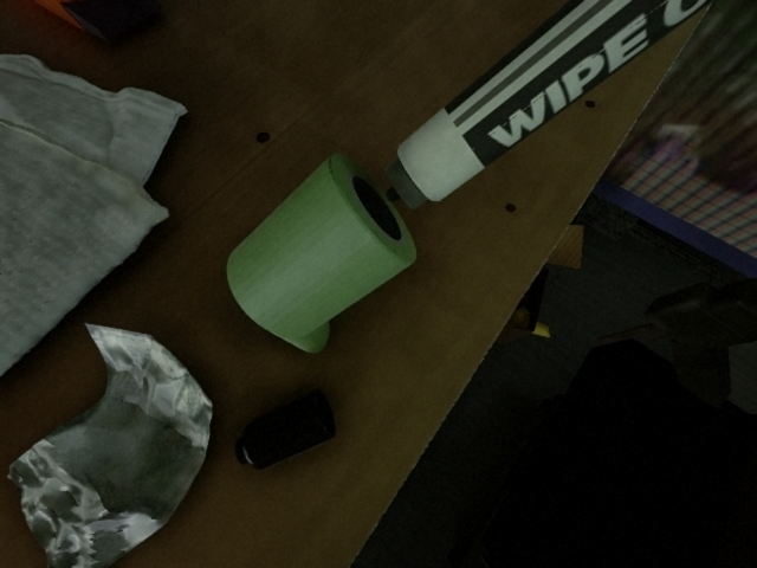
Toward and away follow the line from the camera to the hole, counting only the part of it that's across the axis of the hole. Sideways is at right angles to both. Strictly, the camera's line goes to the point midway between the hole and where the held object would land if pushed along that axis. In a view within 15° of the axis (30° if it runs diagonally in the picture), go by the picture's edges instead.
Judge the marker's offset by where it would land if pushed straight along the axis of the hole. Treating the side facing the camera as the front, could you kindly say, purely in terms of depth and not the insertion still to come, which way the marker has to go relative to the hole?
Toward the front
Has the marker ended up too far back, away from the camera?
Yes
